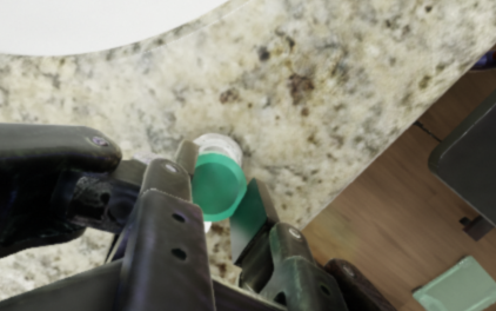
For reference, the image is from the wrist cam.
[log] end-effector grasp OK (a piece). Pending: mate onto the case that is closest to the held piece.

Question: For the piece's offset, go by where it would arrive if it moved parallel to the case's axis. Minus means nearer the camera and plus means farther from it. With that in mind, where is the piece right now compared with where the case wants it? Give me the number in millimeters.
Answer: +2 mm

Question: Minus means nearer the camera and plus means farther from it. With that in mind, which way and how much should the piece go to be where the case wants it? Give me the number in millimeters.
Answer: -2 mm

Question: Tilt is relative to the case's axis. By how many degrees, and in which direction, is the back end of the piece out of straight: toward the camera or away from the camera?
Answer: 9°, toward the camera

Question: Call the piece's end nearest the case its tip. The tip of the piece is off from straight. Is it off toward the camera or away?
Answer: away

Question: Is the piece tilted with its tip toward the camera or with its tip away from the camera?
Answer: It's tilted 9° with its tip away from the camera.

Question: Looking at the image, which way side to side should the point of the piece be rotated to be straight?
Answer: Right

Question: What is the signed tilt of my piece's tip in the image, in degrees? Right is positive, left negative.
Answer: -5°
